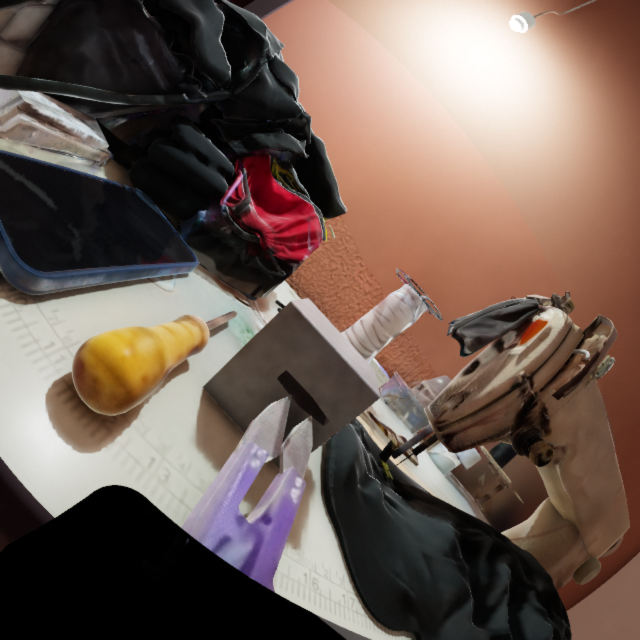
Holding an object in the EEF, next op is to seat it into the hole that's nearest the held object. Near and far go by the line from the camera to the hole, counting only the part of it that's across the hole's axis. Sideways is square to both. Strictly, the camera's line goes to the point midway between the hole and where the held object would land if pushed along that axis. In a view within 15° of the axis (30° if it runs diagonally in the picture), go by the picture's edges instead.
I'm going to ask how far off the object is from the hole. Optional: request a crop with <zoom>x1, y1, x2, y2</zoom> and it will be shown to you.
<zoom>150, 320, 470, 640</zoom>
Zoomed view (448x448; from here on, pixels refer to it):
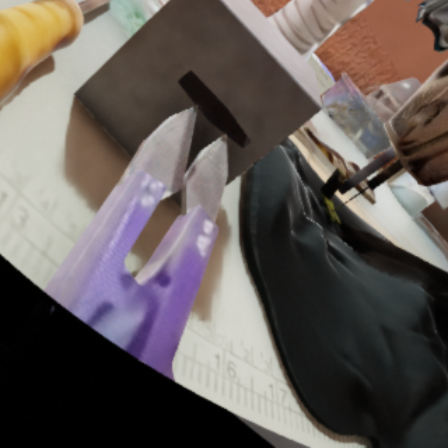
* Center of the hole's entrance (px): [215, 111]
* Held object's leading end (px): [210, 120]
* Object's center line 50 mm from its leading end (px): [149, 239]
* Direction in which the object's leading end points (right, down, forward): [0.21, -0.30, 0.93]
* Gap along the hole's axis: 0.0090 m
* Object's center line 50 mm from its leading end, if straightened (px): [169, 202]
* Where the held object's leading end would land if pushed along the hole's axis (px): [215, 110]

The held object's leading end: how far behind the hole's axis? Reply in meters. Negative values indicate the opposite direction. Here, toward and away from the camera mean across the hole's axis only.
-0.0003

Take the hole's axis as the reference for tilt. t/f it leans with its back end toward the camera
false

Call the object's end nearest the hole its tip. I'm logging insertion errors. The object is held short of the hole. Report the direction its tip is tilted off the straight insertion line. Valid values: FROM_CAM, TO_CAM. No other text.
TO_CAM

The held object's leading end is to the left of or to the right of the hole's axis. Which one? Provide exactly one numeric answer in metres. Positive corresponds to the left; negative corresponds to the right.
0.0000
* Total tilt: 14 degrees
